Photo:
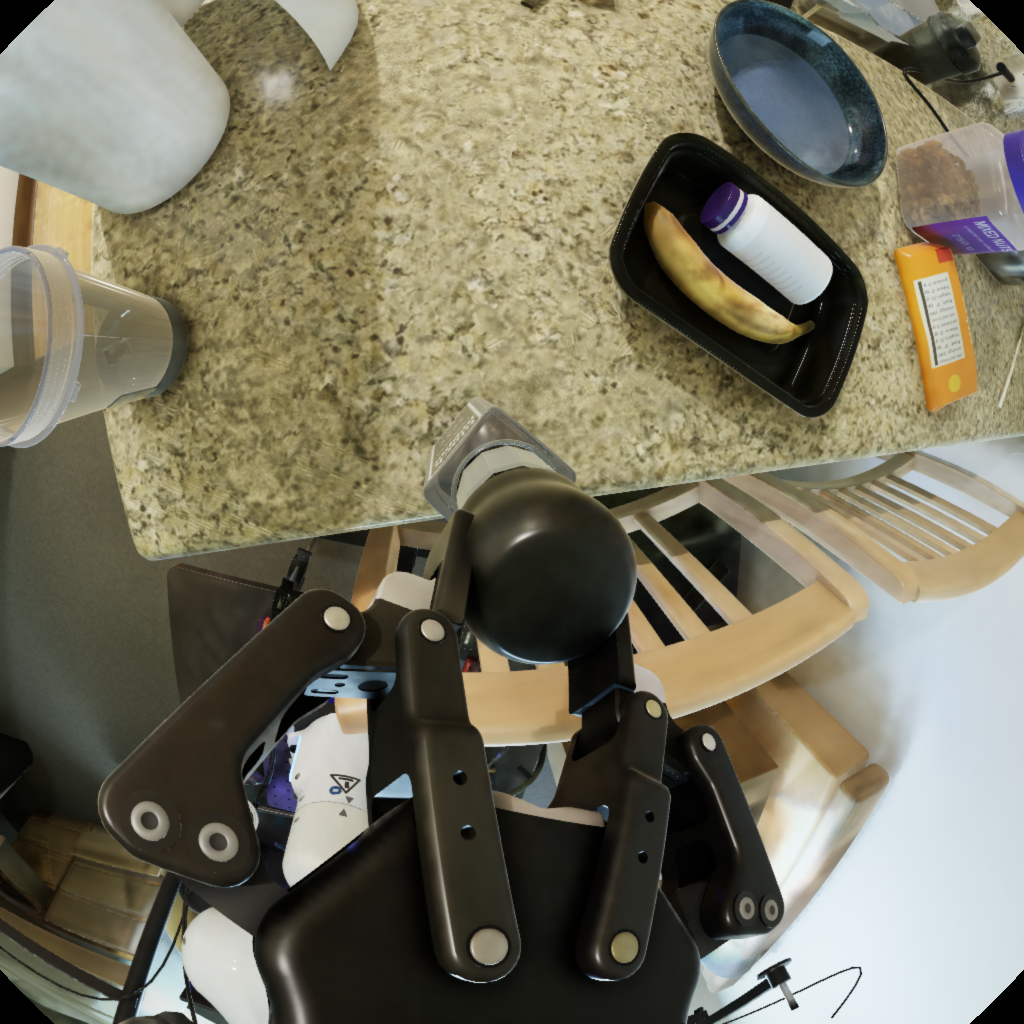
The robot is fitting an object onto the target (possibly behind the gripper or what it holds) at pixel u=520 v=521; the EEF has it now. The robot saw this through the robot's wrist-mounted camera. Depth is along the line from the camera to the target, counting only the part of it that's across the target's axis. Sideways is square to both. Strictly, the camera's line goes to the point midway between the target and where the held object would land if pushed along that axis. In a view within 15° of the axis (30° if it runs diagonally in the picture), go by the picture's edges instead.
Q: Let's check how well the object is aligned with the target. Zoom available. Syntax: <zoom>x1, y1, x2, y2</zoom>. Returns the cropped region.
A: <zoom>380, 400, 630, 650</zoom>
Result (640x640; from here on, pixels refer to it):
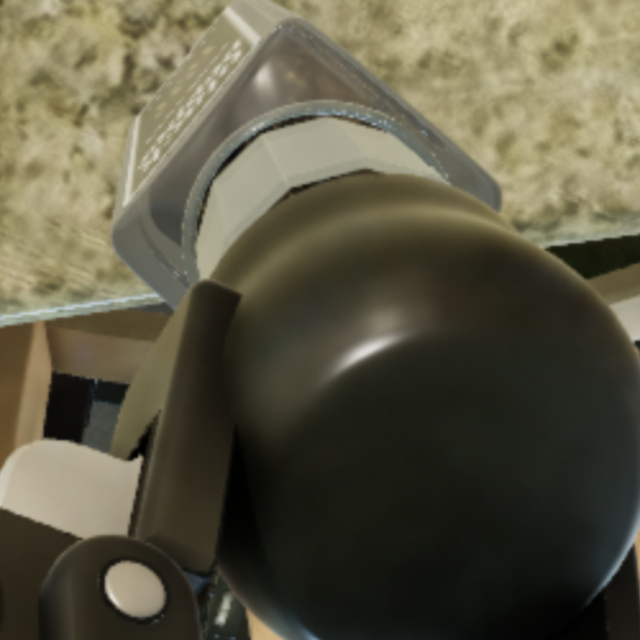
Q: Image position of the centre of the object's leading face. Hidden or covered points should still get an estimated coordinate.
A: x=375, y=354
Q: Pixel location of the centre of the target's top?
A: x=360, y=311
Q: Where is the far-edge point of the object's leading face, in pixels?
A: x=450, y=493
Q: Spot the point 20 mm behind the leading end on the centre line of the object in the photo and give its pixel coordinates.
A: x=409, y=422
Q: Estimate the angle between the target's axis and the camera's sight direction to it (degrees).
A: 20
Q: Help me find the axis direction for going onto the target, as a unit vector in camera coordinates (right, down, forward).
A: [-0.14, -0.28, 0.95]
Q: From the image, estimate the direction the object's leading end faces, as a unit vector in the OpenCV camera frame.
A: [-0.15, -0.32, 0.93]
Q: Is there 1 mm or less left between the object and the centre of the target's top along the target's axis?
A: No
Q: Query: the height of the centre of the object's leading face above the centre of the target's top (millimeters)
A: 8.6
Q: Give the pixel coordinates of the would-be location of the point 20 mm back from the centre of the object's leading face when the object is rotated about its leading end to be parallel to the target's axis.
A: x=407, y=414
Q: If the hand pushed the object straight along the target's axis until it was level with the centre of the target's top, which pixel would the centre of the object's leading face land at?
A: x=364, y=332
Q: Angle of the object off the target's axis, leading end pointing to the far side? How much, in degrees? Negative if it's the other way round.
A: -3
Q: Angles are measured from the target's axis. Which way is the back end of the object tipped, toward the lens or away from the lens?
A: Away from the lens
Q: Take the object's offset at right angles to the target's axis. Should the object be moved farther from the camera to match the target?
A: No
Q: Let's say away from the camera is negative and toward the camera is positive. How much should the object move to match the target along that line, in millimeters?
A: +2.8 mm
